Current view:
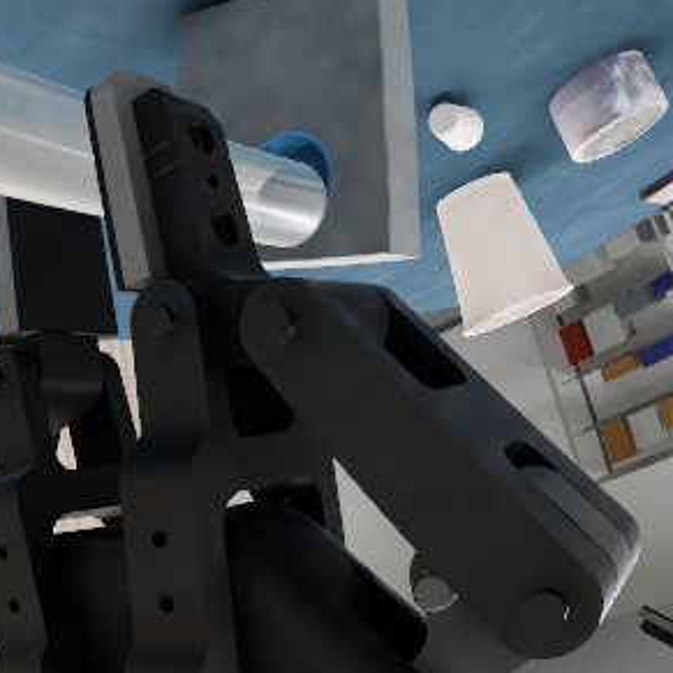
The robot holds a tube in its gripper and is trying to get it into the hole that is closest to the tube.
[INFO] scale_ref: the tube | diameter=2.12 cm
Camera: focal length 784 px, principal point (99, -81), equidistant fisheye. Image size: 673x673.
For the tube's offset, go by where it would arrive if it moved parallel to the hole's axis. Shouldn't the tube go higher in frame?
Yes

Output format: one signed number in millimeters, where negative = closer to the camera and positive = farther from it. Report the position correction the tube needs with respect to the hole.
8.5

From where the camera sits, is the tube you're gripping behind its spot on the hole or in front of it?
In front
